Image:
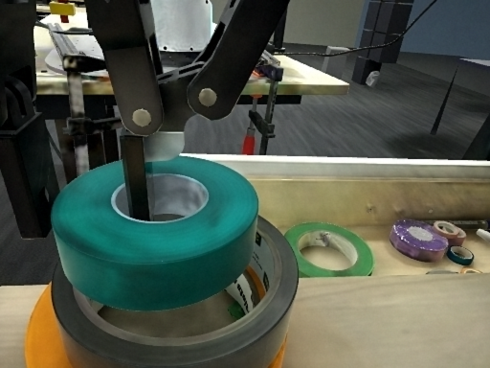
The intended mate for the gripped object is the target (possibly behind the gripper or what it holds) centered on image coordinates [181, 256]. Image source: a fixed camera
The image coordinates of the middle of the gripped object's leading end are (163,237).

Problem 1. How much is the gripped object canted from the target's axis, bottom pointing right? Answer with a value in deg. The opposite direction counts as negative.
0.6
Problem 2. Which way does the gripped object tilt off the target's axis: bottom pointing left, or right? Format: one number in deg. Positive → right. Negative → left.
0.6
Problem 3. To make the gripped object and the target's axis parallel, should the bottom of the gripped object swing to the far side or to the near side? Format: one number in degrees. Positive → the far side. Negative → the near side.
-0.2
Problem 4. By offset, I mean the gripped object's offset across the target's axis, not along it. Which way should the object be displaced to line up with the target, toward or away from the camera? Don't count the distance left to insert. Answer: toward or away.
toward
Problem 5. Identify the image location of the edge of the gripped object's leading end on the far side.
(164,191)
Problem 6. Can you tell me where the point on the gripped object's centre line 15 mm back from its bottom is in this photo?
(162,206)
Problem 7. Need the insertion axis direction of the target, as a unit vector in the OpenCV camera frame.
[-0.08, 0.87, 0.48]
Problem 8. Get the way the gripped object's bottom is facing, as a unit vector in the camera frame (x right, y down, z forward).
[-0.07, 0.87, 0.49]
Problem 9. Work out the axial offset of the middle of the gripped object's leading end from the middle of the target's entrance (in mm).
7.8 mm
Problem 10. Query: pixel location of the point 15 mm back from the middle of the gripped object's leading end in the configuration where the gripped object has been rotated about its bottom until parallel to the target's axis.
(162,206)
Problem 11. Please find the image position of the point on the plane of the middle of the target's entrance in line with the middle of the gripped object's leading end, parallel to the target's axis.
(164,252)
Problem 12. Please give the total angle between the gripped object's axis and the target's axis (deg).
0.7°
